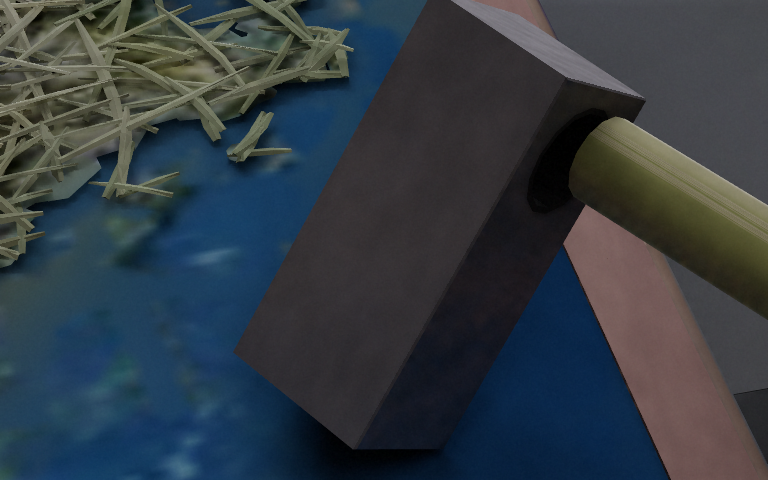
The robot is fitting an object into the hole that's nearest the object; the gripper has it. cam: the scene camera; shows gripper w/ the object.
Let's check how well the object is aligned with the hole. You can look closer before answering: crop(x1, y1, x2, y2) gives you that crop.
crop(388, 0, 768, 380)
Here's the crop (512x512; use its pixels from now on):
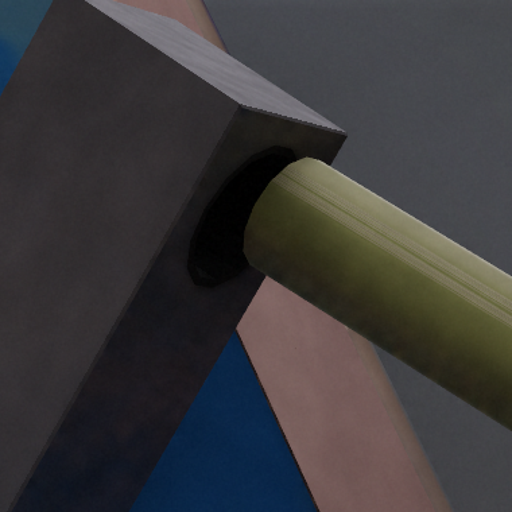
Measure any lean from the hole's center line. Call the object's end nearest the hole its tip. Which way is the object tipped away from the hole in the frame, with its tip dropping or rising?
dropping
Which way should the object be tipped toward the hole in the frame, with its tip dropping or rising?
rising
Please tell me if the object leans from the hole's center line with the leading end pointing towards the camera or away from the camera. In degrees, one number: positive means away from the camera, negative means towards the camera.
3
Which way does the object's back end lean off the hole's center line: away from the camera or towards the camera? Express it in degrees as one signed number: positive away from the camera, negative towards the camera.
-3
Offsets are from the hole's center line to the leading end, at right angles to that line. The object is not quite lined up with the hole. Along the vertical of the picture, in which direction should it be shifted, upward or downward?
Downward
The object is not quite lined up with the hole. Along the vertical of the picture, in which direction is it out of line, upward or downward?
Upward
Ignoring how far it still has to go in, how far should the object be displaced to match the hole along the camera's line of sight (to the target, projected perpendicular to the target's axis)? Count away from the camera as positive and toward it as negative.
-4 mm
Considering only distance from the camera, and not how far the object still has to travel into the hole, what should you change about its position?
Move it closer to the camera
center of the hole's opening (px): (243, 217)
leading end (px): (285, 212)
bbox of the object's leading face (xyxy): [243, 157, 325, 267]
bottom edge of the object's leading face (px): (251, 265)
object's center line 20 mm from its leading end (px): (373, 267)
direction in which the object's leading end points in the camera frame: [-0.70, -0.48, 0.52]
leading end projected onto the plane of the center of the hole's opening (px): (268, 201)
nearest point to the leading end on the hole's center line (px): (260, 228)
